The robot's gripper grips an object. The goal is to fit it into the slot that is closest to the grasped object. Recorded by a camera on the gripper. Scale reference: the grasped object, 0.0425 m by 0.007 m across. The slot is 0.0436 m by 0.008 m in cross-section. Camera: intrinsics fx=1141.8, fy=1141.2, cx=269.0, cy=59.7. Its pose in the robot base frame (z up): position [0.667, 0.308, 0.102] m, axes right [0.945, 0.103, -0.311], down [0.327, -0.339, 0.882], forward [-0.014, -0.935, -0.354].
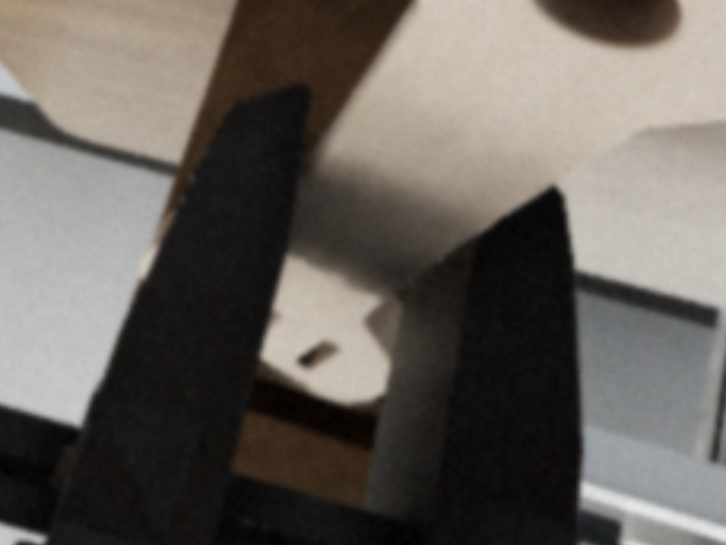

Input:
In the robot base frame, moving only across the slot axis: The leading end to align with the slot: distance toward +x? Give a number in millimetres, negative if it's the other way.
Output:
+10

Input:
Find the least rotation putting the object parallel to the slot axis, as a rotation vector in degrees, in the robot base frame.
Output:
[3, 0, 3]

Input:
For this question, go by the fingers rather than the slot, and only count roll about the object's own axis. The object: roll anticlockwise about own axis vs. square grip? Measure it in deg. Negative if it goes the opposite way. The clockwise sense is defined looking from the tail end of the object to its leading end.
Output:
-13

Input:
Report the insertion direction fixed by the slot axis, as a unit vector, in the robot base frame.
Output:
[0.00, -1.00, 0.00]

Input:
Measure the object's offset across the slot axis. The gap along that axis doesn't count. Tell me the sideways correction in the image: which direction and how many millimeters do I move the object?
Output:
Right, 7 mm

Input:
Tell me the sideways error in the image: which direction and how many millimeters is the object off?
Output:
Left, 7 mm

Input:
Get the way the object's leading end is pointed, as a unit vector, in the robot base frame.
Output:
[-0.05, -1.00, 0.06]

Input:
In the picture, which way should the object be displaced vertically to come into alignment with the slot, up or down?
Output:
Down

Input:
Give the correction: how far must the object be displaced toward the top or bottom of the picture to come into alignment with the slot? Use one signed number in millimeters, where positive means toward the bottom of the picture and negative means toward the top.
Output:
+11 mm

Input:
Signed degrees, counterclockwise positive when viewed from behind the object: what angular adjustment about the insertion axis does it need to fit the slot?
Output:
+11

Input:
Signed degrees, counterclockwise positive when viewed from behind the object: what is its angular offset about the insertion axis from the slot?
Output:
-11

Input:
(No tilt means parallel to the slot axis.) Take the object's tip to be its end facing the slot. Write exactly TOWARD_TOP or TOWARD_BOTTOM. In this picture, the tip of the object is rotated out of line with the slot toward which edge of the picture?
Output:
TOWARD_BOTTOM

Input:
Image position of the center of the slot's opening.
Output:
x=285, y=396

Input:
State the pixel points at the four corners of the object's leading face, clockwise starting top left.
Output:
x=167, y=259, x=348, y=363, x=330, y=400, x=147, y=294

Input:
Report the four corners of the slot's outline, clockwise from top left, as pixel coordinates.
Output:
x=173, y=335, x=410, y=413, x=398, y=459, x=158, y=380

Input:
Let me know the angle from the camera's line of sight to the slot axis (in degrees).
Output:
8 degrees

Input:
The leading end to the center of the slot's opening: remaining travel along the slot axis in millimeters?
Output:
Unclear from nearly end-on: probably 0 to 13 mm. A look from the side would settle it.

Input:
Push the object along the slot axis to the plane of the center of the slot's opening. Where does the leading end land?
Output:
x=245, y=332
